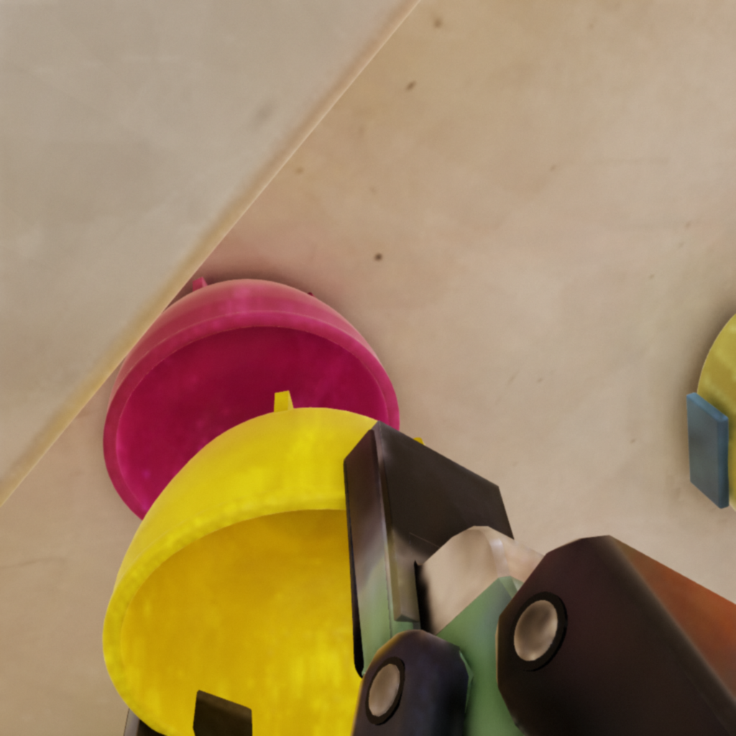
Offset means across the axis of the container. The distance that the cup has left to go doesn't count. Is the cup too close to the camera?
Yes.
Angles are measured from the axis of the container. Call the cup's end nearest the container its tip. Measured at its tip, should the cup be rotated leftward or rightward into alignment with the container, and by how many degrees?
Leftward, 7°
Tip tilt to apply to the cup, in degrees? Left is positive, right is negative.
+7°
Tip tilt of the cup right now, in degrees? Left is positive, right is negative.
-7°
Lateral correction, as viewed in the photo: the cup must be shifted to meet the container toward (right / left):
Left
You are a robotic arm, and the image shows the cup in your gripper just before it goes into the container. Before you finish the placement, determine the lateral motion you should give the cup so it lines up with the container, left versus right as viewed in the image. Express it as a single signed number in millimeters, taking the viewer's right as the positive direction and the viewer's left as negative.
-7.6 mm
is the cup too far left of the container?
no
